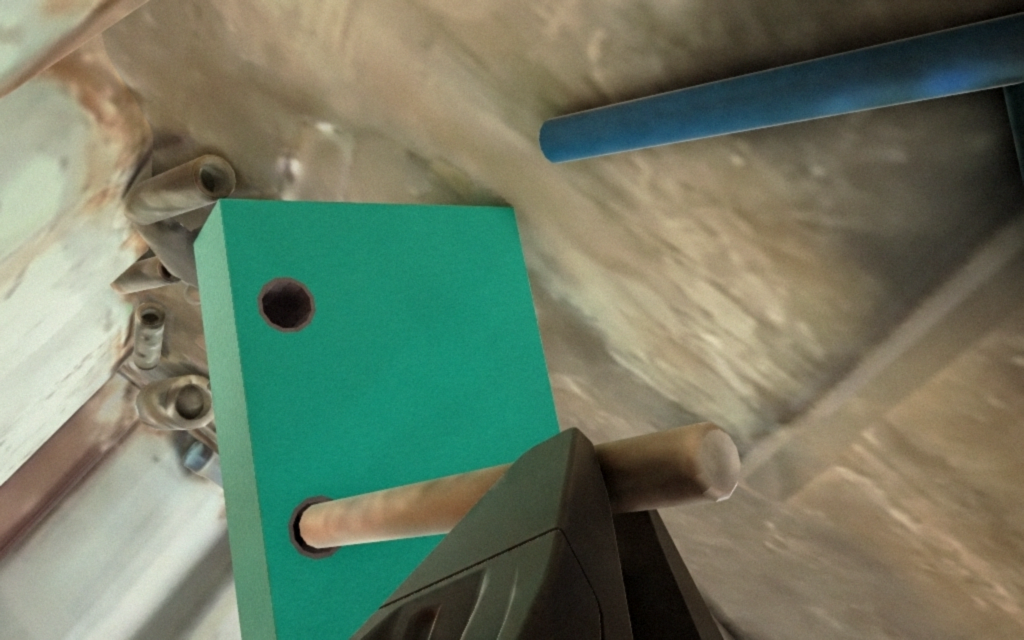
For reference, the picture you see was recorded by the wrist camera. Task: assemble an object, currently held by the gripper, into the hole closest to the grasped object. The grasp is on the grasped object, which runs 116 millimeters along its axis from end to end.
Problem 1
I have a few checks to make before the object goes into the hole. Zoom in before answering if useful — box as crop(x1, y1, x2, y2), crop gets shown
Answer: crop(160, 400, 370, 610)
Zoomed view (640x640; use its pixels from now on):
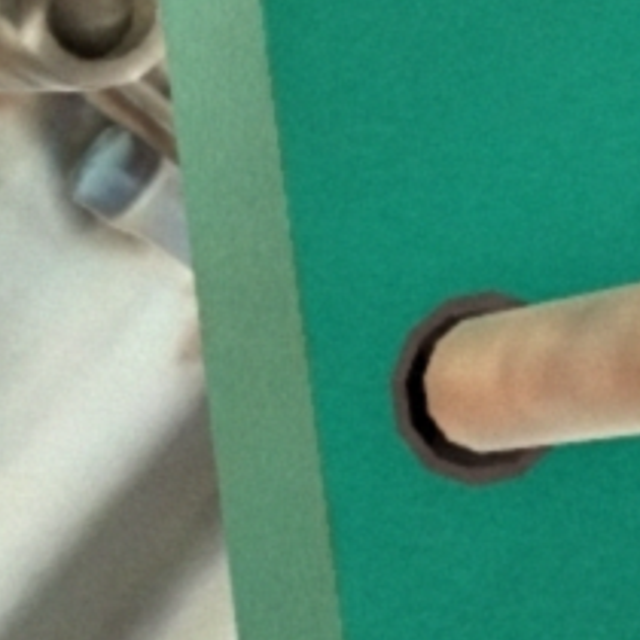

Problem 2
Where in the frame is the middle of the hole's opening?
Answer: [484, 387]

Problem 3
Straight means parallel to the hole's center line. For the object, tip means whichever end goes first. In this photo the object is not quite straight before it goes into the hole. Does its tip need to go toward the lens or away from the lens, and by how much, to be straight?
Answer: Away from the lens, 7°

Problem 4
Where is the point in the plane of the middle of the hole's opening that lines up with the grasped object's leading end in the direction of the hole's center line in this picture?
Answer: [391, 401]

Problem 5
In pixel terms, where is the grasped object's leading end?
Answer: [480, 383]

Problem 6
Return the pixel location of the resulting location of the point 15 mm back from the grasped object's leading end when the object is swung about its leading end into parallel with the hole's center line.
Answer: [548, 370]

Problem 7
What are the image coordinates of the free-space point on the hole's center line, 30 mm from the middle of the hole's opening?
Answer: [613, 362]

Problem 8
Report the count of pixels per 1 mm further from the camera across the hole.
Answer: 11.5

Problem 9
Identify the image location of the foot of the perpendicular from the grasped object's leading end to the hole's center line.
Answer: [579, 369]

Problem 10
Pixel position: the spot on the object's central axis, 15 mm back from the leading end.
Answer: [570, 368]

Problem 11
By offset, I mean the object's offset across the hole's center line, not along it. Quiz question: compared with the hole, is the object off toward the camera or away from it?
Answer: Toward it

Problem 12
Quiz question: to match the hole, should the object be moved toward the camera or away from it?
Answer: Away from it

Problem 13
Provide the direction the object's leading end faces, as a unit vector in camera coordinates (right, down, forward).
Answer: [-0.61, 0.26, 0.74]
